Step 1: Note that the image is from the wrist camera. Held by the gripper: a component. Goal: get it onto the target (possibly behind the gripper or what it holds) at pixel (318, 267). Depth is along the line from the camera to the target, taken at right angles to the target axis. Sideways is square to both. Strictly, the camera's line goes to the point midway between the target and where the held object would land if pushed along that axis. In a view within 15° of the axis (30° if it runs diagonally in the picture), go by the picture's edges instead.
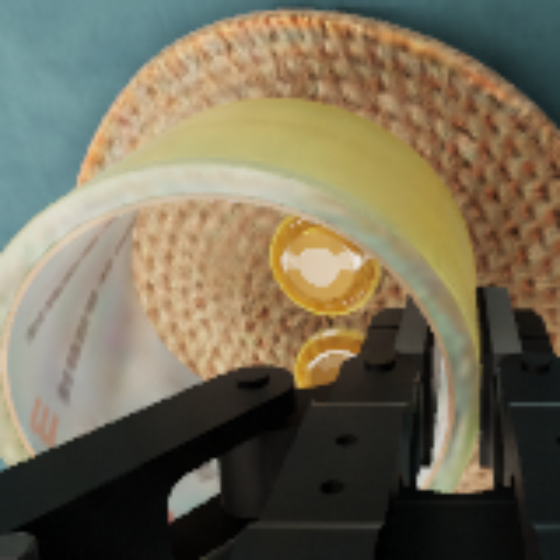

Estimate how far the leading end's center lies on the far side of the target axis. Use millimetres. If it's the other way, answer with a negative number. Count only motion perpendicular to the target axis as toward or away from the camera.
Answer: 0.9

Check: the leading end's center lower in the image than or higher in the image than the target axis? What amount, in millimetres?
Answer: 1.8 mm higher

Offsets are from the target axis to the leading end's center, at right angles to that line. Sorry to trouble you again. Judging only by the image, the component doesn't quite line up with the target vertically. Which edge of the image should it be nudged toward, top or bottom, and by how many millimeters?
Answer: Bottom, 1.8 mm

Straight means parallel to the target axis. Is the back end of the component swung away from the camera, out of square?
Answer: No

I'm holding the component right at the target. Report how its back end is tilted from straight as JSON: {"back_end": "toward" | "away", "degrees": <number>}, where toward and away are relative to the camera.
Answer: {"back_end": "toward", "degrees": 8}

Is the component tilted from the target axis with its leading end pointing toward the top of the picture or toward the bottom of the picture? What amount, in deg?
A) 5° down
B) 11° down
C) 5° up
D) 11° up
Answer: D

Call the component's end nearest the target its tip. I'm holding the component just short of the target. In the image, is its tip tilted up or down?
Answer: Up
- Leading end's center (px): [294, 278]
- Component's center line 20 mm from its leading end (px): [275, 317]
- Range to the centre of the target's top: 19.4 cm
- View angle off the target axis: 31°
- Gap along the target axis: 10.7 mm
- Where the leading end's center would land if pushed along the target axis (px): [311, 264]
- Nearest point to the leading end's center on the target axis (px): [301, 282]
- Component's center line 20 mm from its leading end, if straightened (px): [254, 311]
